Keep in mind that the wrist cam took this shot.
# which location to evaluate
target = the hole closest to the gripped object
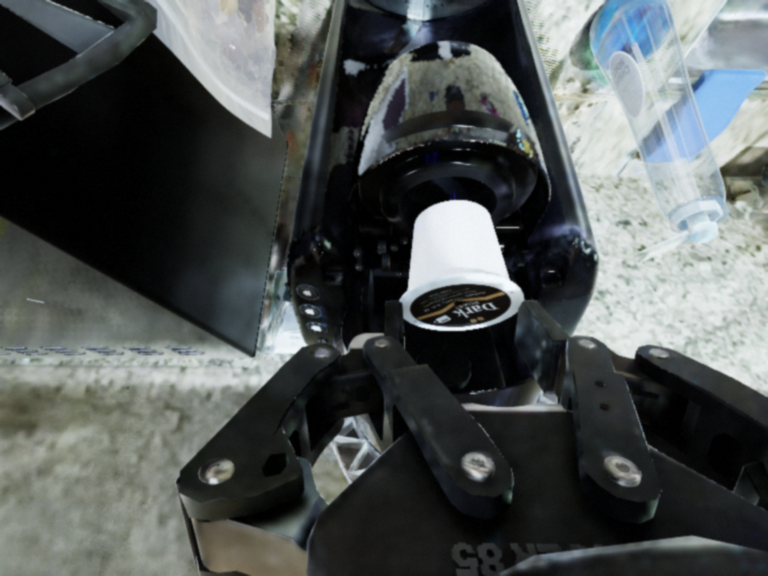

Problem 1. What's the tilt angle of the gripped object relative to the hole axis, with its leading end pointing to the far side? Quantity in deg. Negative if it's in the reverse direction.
+5
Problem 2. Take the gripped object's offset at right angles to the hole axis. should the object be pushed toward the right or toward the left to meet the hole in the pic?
toward the left
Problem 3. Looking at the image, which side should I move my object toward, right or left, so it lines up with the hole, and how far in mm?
Left, 2.2 mm
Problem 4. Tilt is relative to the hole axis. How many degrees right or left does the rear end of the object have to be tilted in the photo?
2° left.
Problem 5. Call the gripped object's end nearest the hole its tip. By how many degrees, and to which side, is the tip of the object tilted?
2° to the left
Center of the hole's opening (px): (446, 208)
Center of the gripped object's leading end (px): (452, 225)
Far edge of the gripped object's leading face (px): (453, 247)
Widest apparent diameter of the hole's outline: 98 px
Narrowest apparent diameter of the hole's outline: 56 px
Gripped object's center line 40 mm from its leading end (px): (459, 301)
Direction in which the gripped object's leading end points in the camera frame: [0.00, -0.88, 0.47]
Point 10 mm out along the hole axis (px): (447, 226)
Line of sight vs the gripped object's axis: 53°
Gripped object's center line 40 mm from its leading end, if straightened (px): (456, 304)
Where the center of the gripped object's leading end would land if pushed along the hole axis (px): (450, 208)
